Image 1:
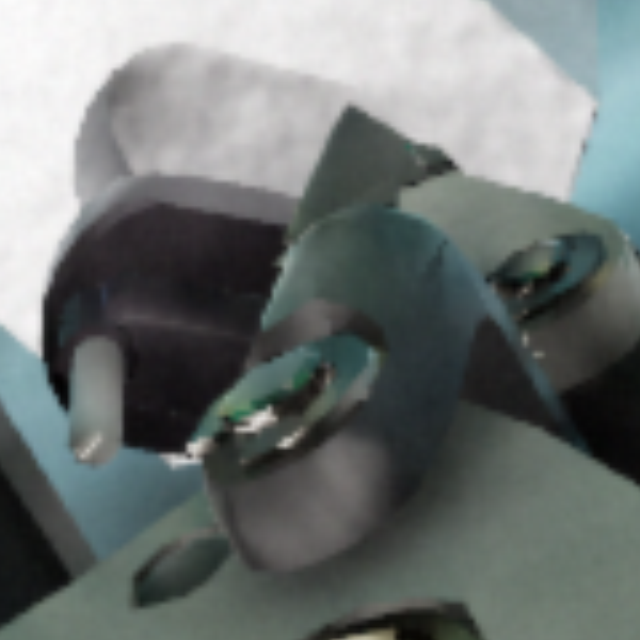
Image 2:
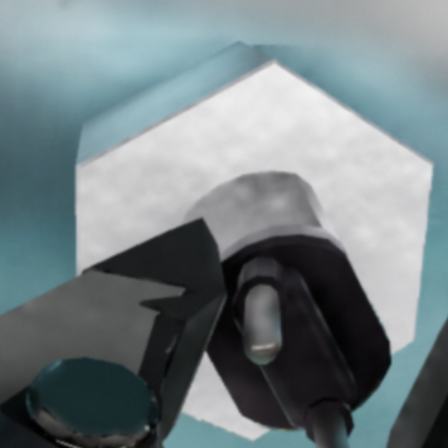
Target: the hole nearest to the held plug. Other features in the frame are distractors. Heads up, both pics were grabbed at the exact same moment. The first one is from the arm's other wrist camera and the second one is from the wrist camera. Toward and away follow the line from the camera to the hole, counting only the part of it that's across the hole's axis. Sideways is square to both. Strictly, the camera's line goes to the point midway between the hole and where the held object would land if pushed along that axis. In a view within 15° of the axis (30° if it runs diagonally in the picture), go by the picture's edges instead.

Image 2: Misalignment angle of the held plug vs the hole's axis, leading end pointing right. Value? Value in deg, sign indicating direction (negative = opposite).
9
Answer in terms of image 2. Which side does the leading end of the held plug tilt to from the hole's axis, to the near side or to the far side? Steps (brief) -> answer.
Leading end at (292, 317)
20 mm back along its center line: (298, 387)
If it were straight, that would be at (334, 397)
The difference has a component of 23.3 px to the near side
At about 7.03 px/mm, that's 23.3 / 7.03 = 3.3 mm
Its back end leans asin(3.3 / 20) = 9° that way, so its leading end points to the far side
=> far side
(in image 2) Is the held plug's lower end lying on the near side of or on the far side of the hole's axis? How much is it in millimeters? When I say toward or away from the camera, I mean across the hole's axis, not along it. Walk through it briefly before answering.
Image 2: leading end at (292, 317), hole at (263, 263)
Image 1: leading end at (207, 301), hole at (239, 185)
Let g be the gap along the axis, d the offset away from image 2's camera, and s the offset to the right in image 2
s ≈ 0.0 mm
In image 2 it looks 8.9 mm out along the axis: 0.45 g + 0.89 d = 8.9
In image 1 it looks 10.5 mm out along the axis: 0.52 g + 0.02 d + 0.85 s = 10.5
Solving: g = 20.2 mm, d = -0.2 mm
=> near side, 0.2 mm
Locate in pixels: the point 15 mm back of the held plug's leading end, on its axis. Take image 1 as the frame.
(213, 386)
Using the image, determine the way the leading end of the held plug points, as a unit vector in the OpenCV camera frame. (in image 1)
[-0.05, -0.27, 0.96]
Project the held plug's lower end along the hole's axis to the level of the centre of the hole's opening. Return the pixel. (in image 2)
(263, 262)
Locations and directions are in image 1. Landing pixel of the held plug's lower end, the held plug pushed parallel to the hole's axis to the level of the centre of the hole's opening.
(241, 186)
